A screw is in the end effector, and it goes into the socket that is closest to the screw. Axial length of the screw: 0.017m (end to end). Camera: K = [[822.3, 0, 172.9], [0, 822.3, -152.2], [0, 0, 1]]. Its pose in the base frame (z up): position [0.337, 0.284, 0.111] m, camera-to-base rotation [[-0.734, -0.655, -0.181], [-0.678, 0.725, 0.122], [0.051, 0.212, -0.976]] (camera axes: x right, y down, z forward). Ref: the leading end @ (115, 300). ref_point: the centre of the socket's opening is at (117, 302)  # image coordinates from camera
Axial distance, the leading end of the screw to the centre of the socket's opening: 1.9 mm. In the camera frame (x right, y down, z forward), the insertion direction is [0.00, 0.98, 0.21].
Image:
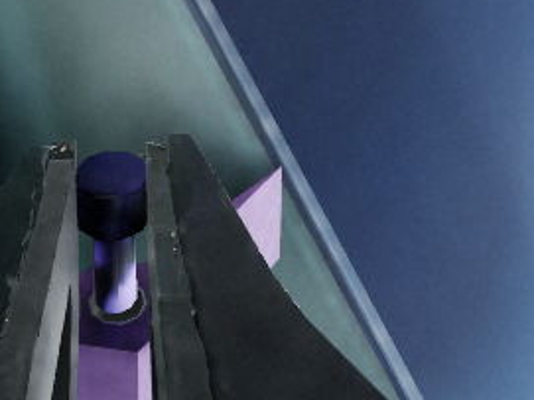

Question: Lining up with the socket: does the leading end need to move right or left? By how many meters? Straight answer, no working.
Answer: right, 0.0003 m
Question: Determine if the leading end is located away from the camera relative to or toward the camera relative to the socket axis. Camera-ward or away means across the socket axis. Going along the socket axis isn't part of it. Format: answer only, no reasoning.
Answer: toward
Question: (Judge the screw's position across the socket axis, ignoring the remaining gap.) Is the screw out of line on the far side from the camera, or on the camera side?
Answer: On the camera side, 1.9 mm.
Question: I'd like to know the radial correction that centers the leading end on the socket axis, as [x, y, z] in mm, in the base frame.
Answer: [-0.2, -0.1, -1.9]
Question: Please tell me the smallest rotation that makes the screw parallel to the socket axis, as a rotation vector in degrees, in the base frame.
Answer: [0, 0, 0]
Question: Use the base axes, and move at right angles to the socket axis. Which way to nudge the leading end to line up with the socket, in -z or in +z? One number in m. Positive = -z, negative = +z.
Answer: 0.0019
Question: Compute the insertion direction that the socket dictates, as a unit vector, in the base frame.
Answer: [-0.68, 0.73, 0.00]
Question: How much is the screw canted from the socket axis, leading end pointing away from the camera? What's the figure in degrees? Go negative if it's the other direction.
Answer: 0.5
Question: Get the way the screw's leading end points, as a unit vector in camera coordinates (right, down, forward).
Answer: [0.01, 0.98, 0.22]
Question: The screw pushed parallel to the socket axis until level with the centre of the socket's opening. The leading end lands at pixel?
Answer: (115, 314)
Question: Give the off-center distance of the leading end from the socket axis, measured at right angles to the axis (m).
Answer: 0.0019 m
